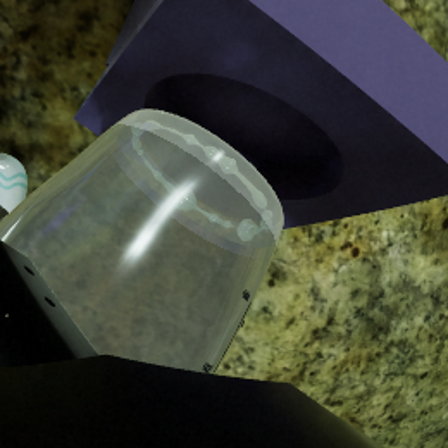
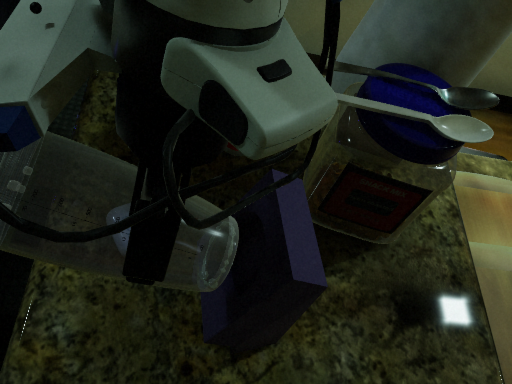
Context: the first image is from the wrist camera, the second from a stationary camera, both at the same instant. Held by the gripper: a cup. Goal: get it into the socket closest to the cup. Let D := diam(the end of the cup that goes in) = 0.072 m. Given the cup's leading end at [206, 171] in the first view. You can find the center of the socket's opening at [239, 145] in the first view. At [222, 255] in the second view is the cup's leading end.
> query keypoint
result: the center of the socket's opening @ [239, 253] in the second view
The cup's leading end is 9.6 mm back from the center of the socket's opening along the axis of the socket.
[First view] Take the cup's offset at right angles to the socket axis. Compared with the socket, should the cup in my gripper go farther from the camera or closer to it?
It should go closer to the camera.
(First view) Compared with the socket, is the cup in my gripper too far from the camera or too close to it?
It's too far from the camera.
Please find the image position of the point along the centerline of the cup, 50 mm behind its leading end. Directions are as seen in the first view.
[118, 284]
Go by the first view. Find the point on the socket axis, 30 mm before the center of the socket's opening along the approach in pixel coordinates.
[204, 221]
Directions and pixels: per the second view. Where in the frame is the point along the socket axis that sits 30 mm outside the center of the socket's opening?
[209, 245]
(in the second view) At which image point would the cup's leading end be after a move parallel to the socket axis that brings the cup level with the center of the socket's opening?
[231, 257]
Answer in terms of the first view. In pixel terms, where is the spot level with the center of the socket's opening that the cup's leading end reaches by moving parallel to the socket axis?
[216, 149]
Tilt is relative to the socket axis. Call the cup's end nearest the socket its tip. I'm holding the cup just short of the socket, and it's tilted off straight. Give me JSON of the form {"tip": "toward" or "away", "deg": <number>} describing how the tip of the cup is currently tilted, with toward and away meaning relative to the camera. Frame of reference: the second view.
{"tip": "toward", "deg": 9}
